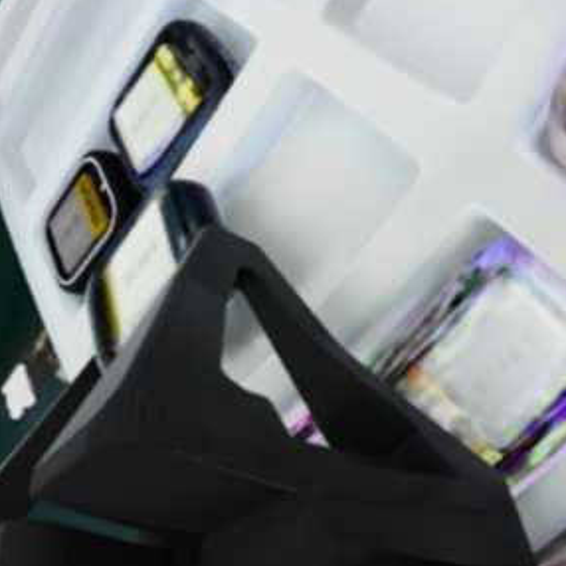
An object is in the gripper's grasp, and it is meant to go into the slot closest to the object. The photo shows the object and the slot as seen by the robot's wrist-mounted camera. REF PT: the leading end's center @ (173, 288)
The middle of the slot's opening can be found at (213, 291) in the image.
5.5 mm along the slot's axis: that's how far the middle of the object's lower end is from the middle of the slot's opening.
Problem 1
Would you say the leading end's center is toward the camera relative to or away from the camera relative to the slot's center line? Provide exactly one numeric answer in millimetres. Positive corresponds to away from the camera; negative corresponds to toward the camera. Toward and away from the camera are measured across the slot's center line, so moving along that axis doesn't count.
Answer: +9.0
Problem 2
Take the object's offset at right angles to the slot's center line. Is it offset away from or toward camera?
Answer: Away
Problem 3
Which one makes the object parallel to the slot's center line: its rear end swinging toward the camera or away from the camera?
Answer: toward
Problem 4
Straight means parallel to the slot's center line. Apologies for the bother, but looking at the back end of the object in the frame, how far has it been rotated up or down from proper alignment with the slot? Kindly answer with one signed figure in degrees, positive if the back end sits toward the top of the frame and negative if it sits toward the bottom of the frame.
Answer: +10.6°
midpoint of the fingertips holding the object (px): (172, 303)
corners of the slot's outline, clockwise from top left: (290, 53), (428, 169), (141, 475), (83, 350)
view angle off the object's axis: 57.7°
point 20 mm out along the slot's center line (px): (153, 290)
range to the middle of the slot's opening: 14.5 cm
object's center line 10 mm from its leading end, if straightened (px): (143, 287)
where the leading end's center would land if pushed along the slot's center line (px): (189, 288)
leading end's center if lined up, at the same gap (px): (198, 291)
